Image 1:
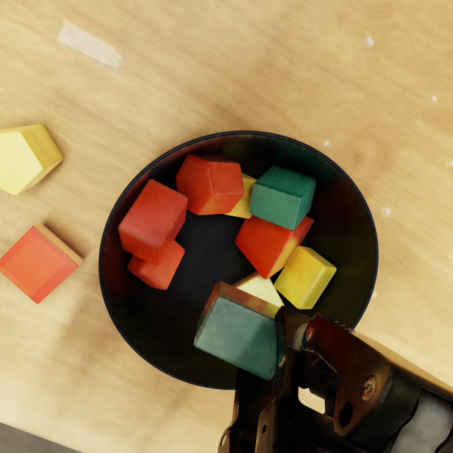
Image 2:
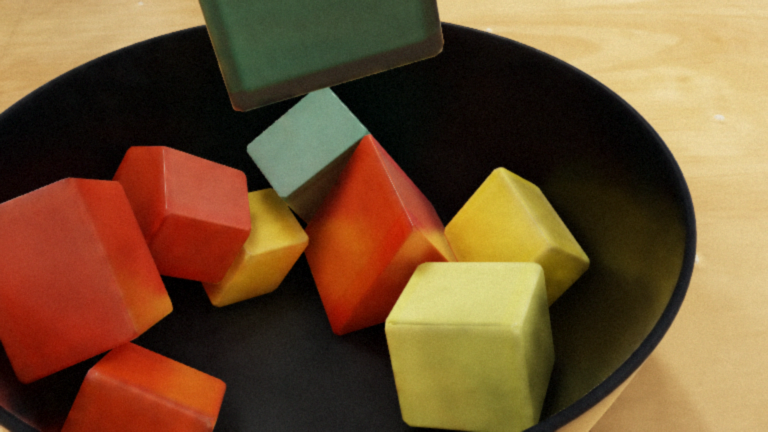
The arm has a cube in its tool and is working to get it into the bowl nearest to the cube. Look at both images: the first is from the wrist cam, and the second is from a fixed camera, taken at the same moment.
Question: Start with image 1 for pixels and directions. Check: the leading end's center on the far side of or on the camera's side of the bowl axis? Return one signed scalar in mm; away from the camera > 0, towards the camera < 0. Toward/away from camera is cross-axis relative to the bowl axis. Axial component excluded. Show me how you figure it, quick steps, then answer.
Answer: Image 1: leading end at [241, 315], bowl at [241, 273]
Image 2: leading end at [329, 63], bowl at [315, 157]
Let g be the gap along the axis, d the offset away from image 1's camera, and s the offset to the right in image 1
s ≈ -5.8 mm
In image 1 it looks 22.1 mm out along the axis: 0.43 g + 0.9 d + 0.02 s = 22.1
In image 2 it looks 18.4 mm out along the axis: 0.83 g - 0.38 d + 0.42 s = 18.4
Solving: g = 29.9 mm, d = 10.4 mm
Final answer: 10.4

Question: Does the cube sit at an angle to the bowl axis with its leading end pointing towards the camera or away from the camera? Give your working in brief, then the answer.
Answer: If it were straight, the cube would be seen about 31° from end-on
It's seen about 17° from end-on
Its rear end leans 31 - 17 = 14° towards the camera, so its leading end points away from the camera
Final answer: Away

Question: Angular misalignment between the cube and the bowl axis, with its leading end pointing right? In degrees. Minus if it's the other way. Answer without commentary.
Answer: 1
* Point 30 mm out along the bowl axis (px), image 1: [247, 296]
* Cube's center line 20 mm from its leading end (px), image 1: [242, 327]
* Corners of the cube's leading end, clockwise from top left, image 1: [218, 278], [285, 309], [263, 352], [197, 322]
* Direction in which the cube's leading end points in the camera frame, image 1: [0.00, -0.09, 1.00]
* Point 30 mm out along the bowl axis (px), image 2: [307, 38]
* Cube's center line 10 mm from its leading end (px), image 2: [317, 13]
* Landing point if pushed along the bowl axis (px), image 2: [335, 184]
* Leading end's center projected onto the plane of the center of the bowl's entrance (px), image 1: [235, 291]

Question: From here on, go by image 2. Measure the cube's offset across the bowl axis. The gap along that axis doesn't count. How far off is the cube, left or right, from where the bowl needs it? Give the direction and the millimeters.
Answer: 4.1 mm right

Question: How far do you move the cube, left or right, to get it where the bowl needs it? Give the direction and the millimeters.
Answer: 4.1 mm left
